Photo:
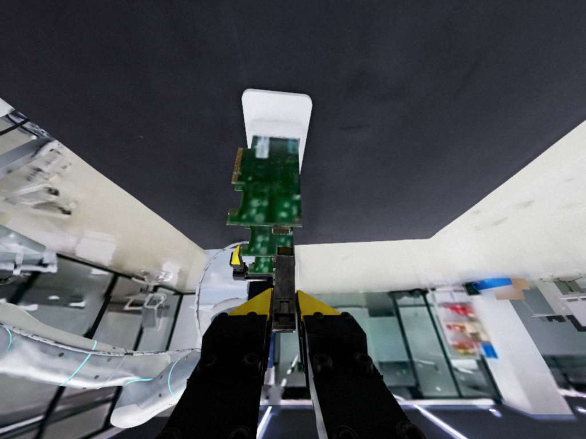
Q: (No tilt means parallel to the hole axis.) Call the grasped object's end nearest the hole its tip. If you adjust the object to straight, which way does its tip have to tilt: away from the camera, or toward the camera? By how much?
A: Toward the camera, 6 degrees
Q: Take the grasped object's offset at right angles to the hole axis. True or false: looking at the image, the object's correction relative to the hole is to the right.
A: False
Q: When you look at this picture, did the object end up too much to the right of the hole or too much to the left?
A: right
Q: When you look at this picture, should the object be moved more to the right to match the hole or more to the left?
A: left
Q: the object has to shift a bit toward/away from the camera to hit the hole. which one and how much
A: away, 9.9 mm
